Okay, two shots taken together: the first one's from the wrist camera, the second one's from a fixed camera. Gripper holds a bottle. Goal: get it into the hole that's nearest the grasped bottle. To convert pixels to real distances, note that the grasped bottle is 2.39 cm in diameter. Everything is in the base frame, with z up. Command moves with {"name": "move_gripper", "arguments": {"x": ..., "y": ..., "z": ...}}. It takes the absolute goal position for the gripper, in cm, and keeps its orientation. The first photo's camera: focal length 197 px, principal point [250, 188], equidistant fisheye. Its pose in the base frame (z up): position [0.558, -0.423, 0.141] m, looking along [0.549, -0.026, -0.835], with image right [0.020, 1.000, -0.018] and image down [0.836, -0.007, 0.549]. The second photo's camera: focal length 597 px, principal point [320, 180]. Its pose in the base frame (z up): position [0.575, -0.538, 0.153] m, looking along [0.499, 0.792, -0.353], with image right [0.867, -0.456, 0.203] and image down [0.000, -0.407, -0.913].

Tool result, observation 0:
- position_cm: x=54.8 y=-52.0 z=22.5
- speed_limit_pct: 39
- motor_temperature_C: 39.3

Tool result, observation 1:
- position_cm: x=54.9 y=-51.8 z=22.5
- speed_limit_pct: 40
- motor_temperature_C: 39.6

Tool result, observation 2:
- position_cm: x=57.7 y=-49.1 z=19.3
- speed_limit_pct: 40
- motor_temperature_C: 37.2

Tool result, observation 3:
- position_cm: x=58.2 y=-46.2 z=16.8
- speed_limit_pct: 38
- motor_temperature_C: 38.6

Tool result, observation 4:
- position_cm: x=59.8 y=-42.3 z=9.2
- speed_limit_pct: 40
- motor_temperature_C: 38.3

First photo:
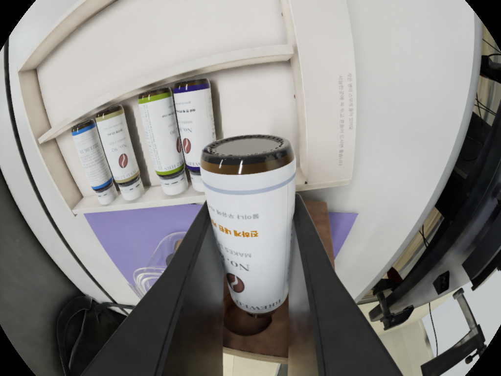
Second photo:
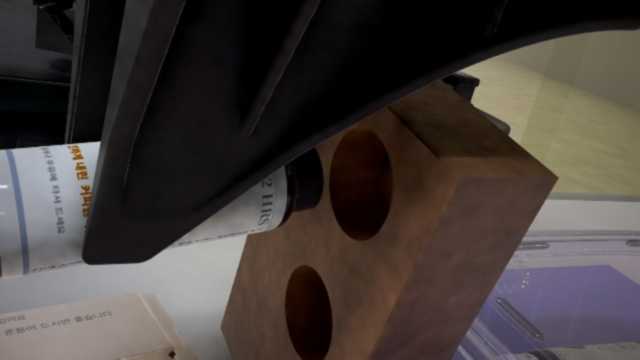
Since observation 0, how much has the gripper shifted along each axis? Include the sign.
x=5.0 y=9.7 z=-13.3
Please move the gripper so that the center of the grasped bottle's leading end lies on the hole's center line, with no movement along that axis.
{"name": "move_gripper", "arguments": {"x": 59.8, "y": -43.0, "z": 9.2}}
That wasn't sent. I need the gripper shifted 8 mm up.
{"name": "move_gripper", "arguments": {"x": 59.8, "y": -42.3, "z": 10.0}}
